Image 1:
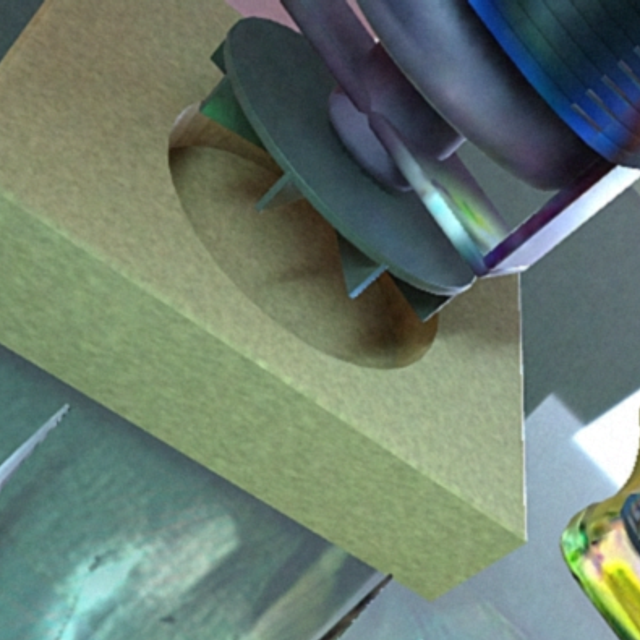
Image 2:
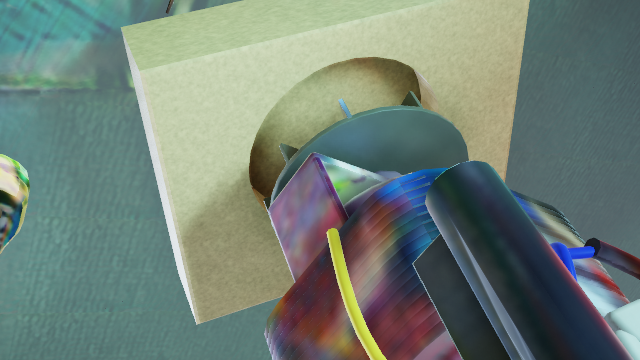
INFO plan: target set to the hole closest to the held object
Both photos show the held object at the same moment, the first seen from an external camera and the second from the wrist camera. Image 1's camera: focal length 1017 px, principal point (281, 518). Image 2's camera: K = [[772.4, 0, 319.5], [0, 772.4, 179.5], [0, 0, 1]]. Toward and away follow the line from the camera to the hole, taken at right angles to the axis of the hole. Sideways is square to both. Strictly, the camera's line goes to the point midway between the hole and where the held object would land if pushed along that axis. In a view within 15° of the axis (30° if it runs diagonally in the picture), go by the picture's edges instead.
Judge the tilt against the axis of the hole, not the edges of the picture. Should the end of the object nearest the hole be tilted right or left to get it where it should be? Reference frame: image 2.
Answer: left

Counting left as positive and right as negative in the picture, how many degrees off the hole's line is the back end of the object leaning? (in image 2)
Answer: 6.0°

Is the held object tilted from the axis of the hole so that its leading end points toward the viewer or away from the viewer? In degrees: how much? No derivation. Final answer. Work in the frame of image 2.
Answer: toward, 2.8 degrees

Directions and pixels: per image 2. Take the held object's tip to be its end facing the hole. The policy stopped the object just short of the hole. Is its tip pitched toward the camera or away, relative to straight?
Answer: Its tip is pitched toward the camera.

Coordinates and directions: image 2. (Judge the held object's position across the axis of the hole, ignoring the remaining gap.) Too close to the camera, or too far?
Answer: Too far.

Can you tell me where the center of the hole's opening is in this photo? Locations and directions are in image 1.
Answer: (313, 229)

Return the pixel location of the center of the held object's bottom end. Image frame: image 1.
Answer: (328, 187)

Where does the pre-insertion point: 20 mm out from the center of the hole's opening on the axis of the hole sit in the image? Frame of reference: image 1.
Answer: (378, 158)

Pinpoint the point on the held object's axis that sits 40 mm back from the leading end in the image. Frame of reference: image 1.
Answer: (483, 30)

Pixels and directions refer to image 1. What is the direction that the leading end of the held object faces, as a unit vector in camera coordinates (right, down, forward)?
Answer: [-0.65, 0.50, 0.57]

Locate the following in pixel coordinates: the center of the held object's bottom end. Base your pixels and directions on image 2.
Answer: (361, 172)

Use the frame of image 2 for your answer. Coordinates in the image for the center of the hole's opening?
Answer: (347, 150)

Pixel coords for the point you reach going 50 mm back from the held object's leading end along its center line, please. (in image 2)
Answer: (423, 290)

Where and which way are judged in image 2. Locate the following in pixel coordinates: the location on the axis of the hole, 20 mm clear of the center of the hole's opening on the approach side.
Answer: (373, 186)

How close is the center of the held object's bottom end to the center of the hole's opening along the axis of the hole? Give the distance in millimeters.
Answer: 6.5 mm

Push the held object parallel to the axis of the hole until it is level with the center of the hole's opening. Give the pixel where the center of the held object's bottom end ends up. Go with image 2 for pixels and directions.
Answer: (353, 161)

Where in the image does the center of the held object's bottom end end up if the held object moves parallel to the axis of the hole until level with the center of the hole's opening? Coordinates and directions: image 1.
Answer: (308, 209)

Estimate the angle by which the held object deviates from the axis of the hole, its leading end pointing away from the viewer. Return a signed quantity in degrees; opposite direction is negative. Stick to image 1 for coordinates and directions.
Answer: -6.1

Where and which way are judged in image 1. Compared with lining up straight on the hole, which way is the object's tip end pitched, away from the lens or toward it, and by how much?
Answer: Toward the lens, 6.1°
